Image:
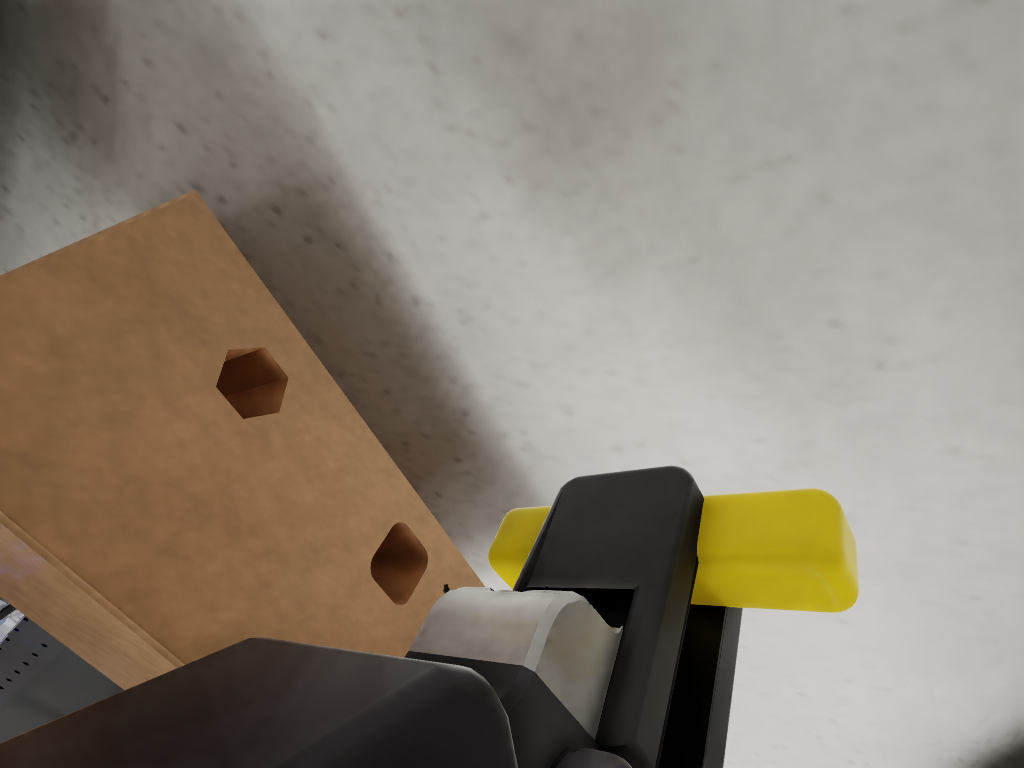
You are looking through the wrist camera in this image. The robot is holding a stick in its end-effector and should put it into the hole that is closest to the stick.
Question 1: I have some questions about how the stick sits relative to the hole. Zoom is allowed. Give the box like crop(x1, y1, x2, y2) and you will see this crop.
crop(210, 168, 810, 768)
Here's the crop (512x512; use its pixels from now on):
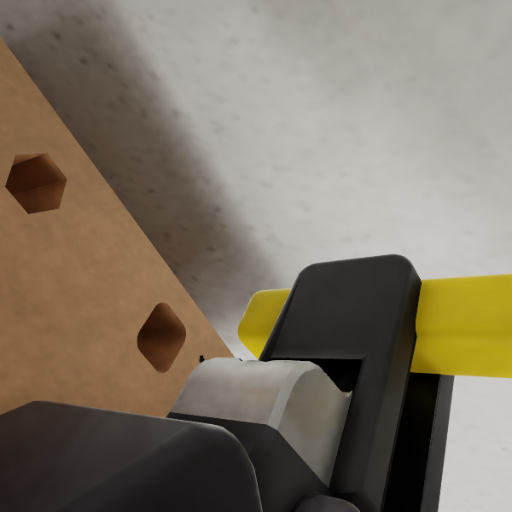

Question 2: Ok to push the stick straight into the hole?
No. Swing the stick's back end 6° away from the viewer, pivoting on its leading end. Turn it 5° clockwise, as seen from its back end. Move the stick 2.0 mm toward the bottom of the picture and 8.2 mm away from the viewer. Then push it straight in.

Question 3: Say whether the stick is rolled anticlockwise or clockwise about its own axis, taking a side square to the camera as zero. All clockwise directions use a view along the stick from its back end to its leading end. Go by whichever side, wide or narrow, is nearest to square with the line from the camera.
Clockwise

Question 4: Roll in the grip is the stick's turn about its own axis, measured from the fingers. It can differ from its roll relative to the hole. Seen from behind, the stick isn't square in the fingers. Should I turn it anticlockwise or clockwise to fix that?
clockwise

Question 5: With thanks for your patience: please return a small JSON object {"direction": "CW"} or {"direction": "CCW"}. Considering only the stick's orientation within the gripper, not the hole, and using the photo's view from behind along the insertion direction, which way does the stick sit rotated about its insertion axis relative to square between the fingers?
{"direction": "CCW"}

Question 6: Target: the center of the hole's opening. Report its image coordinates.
(162, 337)

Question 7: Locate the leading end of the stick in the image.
(255, 327)

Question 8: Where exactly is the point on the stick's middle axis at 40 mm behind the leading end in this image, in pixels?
(452, 326)

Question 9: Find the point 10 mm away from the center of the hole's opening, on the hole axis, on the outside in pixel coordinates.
(192, 336)

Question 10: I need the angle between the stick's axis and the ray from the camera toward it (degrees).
50°

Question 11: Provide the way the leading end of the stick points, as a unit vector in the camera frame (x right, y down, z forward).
[-0.77, 0.19, 0.62]

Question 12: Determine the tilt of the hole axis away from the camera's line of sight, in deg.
45°

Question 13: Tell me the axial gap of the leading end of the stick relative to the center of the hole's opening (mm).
34.5 mm

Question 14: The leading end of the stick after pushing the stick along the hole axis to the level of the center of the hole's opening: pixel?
(139, 329)
